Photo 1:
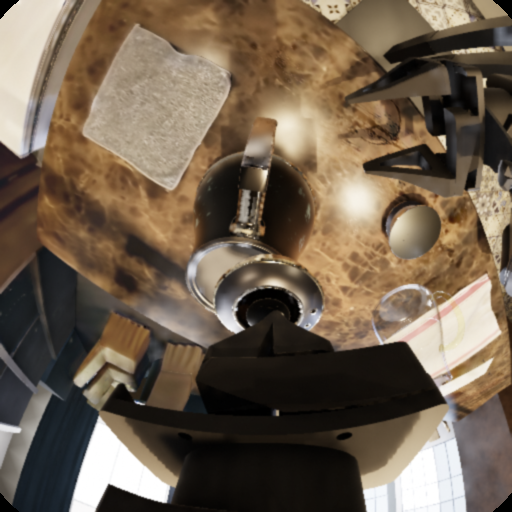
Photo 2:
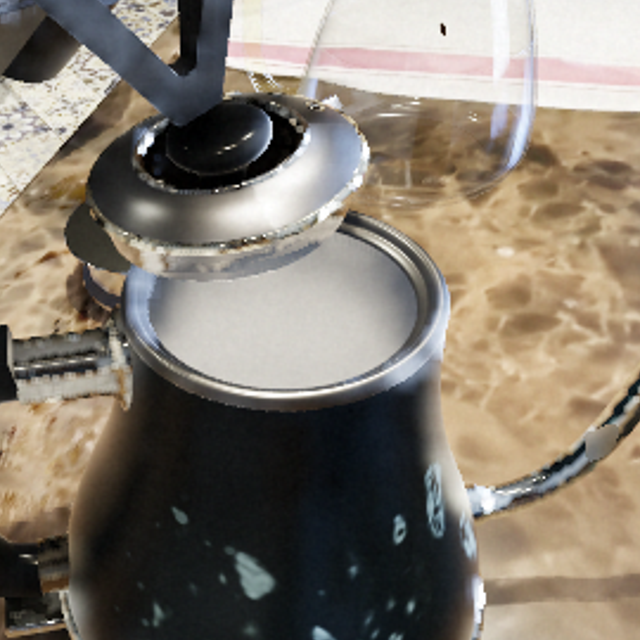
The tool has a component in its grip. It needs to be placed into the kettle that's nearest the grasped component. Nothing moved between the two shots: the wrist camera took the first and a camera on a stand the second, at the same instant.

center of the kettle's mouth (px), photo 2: (278, 286)
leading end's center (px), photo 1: (269, 293)
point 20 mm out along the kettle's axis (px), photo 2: (282, 228)
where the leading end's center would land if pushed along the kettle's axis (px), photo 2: (225, 243)
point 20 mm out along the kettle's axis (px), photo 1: (234, 305)
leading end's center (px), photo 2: (225, 208)

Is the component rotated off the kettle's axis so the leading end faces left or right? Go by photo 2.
right

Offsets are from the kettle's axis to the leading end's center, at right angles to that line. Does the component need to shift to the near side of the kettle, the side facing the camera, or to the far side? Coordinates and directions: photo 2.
near

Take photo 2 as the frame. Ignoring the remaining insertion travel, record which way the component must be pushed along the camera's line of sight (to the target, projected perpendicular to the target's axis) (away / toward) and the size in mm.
Toward, 21.2 mm
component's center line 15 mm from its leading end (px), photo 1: (268, 307)

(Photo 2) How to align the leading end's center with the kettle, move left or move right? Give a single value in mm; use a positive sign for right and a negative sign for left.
15.8

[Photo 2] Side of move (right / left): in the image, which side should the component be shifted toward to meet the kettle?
Right
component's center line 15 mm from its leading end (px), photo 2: (220, 164)
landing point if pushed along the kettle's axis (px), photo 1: (269, 282)
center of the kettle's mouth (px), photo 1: (238, 287)

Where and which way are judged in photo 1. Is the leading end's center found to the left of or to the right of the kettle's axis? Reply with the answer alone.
right
